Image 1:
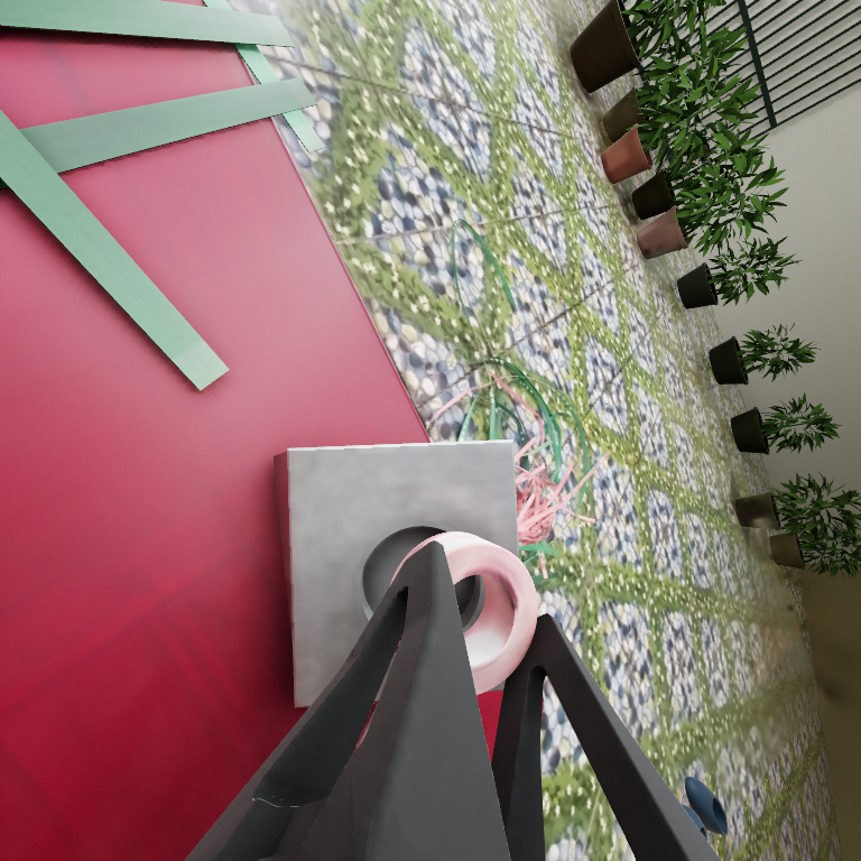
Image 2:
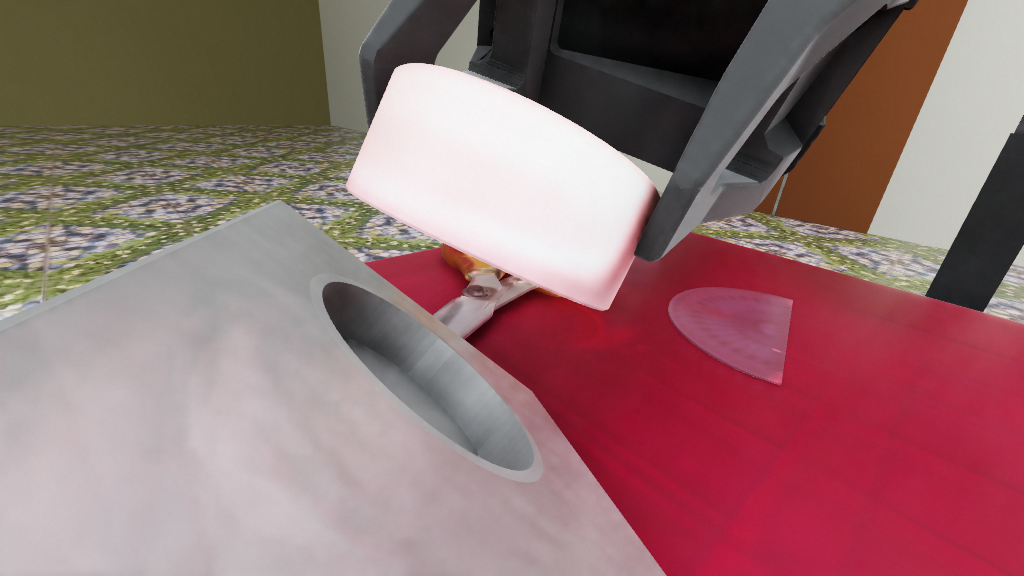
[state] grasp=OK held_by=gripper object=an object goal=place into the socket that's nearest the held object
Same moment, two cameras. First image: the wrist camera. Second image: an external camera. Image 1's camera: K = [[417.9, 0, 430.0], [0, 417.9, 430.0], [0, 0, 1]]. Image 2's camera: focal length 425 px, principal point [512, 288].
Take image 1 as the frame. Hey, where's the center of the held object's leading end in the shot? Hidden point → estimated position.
[450, 598]

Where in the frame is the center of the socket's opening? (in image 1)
[420, 586]

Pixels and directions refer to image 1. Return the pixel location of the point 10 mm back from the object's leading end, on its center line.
[463, 609]

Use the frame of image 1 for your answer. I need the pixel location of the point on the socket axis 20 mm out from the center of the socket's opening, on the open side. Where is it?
[423, 607]

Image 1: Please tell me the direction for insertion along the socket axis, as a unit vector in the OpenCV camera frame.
[-0.07, 0.03, 1.00]

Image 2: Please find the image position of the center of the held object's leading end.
[481, 250]

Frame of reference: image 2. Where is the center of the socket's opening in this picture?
[435, 368]

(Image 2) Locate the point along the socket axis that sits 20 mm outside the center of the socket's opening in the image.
[510, 283]

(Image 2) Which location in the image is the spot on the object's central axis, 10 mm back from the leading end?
[507, 193]

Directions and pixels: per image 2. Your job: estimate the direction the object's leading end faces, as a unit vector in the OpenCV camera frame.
[-0.43, 0.90, 0.10]

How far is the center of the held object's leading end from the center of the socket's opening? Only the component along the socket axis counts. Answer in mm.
21 mm

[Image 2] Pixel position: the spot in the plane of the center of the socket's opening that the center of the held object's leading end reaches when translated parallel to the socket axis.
[396, 346]

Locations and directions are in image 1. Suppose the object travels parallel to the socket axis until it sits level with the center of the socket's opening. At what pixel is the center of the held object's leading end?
[444, 578]

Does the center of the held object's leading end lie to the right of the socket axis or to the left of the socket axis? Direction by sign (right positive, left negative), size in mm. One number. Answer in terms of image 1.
9

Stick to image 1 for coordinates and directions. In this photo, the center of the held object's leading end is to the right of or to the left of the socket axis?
right

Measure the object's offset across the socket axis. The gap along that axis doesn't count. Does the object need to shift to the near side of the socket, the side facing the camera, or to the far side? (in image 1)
far

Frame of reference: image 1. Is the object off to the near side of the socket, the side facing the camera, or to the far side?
near

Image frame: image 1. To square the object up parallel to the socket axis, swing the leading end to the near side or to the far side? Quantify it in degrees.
4 deg to the far side

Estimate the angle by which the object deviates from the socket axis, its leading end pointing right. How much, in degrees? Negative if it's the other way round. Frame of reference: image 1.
-17

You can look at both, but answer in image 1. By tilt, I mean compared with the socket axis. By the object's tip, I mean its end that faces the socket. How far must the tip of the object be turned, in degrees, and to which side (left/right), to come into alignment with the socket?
17 degrees, right
